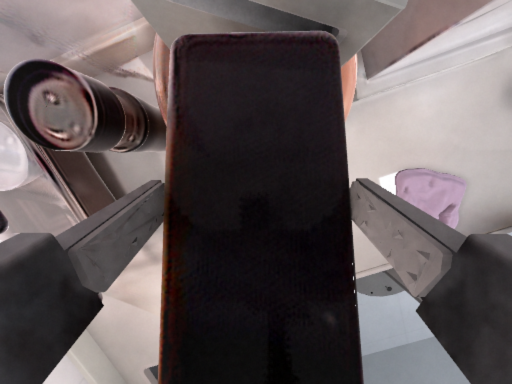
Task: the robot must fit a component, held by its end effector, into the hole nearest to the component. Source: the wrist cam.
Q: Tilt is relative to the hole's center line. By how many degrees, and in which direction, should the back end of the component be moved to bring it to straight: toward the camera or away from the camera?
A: 21°, away from the camera
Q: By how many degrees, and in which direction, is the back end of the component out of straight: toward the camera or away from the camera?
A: 21°, toward the camera
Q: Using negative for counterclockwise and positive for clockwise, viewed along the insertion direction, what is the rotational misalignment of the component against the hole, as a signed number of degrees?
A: -4°
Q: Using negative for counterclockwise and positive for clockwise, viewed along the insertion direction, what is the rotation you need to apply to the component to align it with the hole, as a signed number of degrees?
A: +4°
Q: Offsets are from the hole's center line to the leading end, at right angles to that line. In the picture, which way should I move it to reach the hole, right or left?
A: left
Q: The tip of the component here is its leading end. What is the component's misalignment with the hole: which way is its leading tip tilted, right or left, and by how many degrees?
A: Left, 10 degrees
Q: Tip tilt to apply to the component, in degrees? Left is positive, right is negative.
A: -10°
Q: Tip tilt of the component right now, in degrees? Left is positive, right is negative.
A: +10°
